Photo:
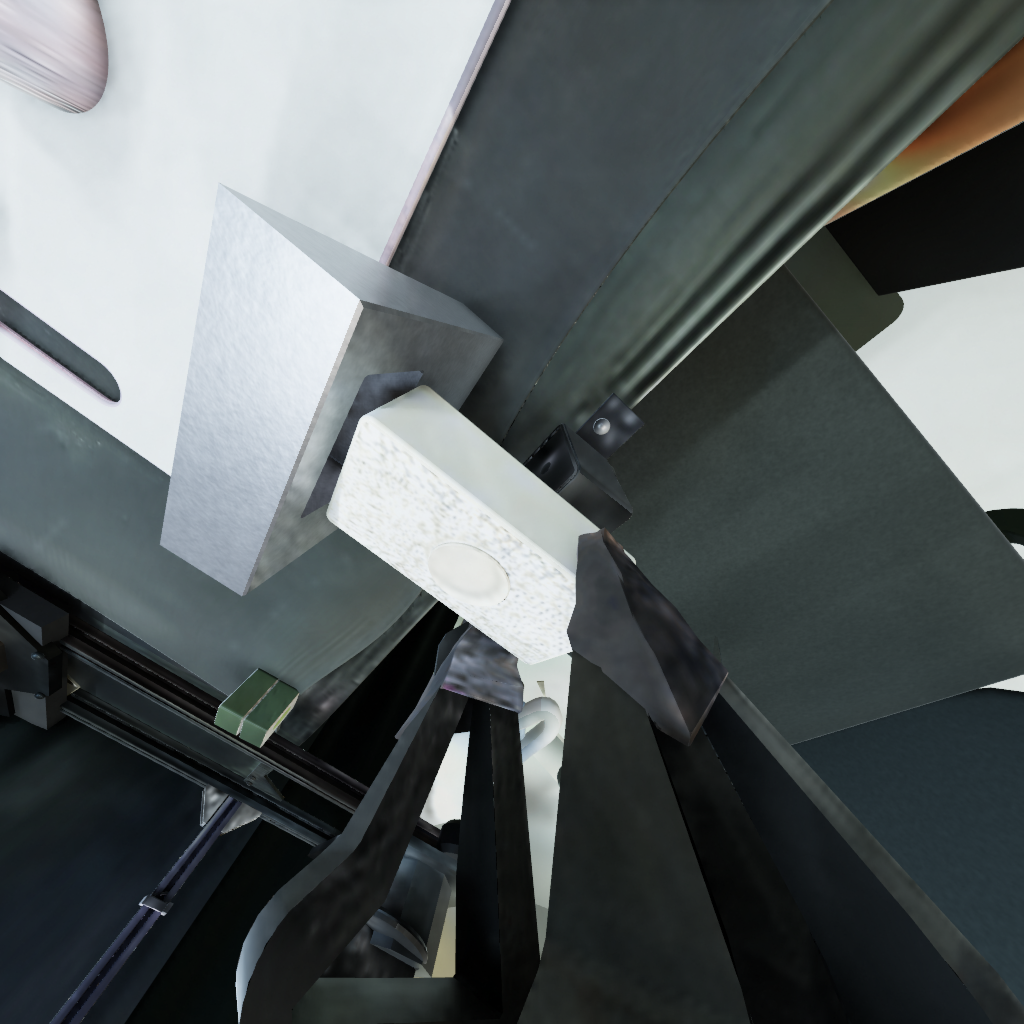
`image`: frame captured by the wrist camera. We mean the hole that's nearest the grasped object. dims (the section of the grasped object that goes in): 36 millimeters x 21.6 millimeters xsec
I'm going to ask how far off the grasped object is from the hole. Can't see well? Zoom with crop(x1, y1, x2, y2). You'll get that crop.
crop(150, 170, 680, 700)
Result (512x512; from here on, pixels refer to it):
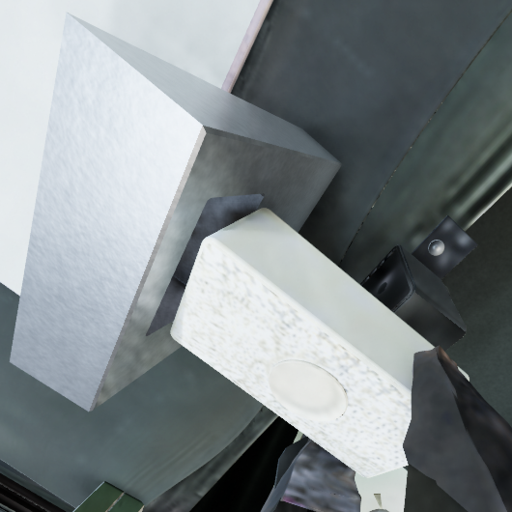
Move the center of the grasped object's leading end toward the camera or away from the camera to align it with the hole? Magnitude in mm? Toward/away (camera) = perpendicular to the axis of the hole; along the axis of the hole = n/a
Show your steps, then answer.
Leading end at (213, 271), hole at (206, 263)
Gap along the axis ≈ 3.3 mm
Pushed straight in, it lands at (201, 263)
Its miss has a component of 4.1 px toward the camera
Scale that way ≈ 1.47 px/mm
Offset = 4.1 / 1.47 = 2.8 mm
Answer: away, 2.8 mm
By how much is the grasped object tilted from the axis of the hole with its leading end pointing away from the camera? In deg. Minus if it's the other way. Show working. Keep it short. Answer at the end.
Leading end at (213, 271)
50 mm back along its center line: (369, 389)
If it were straight, that would be at (370, 390)
The difference has a component of 1.5 px away from the camera
At about 1.17 px/mm, that's 1.5 / 1.17 = 1.3 mm
Its tail end leans asin(1.3 / 50) = 1° that way, so its leading end points toward the camera
Answer: -1
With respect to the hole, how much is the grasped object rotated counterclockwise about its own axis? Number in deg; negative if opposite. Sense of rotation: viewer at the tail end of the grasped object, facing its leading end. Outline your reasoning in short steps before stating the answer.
Across its leading end, its midline runs from (181, 293) to (238, 254)
Matched to the hole, that would run from (185, 285) to (235, 260)
So it's rolled about 13° counterclockwise
Answer: 13
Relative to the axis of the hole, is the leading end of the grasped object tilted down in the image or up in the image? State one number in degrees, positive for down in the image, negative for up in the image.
0
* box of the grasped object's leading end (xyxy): [166, 203, 263, 335]
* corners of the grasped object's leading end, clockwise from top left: (202, 233), (263, 203), (219, 294), (166, 335)
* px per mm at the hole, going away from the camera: 1.4
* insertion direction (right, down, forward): [-0.78, -0.61, -0.14]
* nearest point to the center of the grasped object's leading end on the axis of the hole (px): (217, 271)
